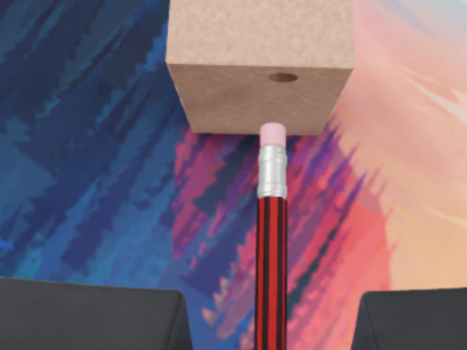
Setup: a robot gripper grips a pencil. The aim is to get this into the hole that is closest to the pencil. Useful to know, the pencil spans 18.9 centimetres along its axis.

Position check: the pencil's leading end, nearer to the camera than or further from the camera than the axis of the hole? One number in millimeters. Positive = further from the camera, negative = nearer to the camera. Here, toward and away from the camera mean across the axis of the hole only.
-1.8
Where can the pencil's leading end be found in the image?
(272, 126)
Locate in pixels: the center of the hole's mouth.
(282, 77)
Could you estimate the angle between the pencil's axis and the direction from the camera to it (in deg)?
67
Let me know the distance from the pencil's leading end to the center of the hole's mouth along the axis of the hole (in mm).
15.4
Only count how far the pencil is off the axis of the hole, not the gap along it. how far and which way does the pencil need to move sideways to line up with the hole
2.6 mm right
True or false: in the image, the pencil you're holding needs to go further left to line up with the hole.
False
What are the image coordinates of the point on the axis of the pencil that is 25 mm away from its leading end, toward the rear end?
(272, 210)
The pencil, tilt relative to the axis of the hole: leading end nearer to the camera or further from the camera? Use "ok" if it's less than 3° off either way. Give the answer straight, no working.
Further
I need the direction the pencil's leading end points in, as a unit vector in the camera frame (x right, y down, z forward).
[0.02, -0.90, 0.44]
